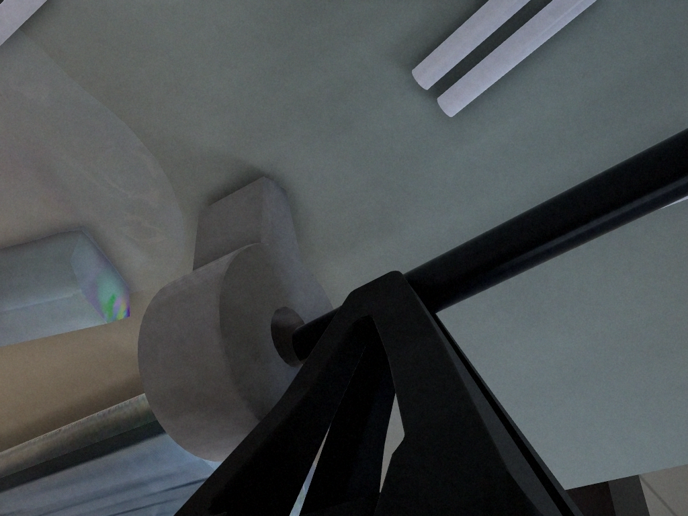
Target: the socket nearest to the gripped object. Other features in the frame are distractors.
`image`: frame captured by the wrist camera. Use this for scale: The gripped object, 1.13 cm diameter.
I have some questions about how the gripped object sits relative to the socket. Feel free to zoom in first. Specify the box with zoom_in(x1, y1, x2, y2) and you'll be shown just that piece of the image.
zoom_in(200, 210, 450, 460)
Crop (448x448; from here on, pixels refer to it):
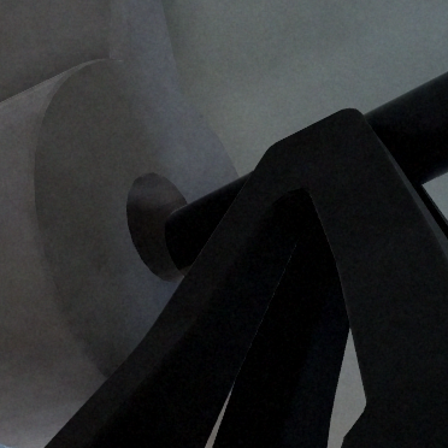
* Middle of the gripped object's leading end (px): (191, 247)
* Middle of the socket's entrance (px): (163, 226)
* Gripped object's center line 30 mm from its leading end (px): (368, 160)
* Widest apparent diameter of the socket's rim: 114 px
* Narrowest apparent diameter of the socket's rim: 65 px
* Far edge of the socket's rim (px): (193, 217)
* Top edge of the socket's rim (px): (145, 172)
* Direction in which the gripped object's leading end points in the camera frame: [-0.79, 0.44, 0.42]
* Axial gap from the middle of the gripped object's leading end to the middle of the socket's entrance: 3.0 mm
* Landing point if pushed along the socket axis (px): (174, 253)

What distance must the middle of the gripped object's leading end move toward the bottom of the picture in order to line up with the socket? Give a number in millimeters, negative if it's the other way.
-4.1

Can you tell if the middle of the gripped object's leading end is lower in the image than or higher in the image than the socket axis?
Lower

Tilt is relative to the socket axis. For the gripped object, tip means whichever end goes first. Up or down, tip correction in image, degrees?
Up 6°

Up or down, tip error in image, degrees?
Down 6°
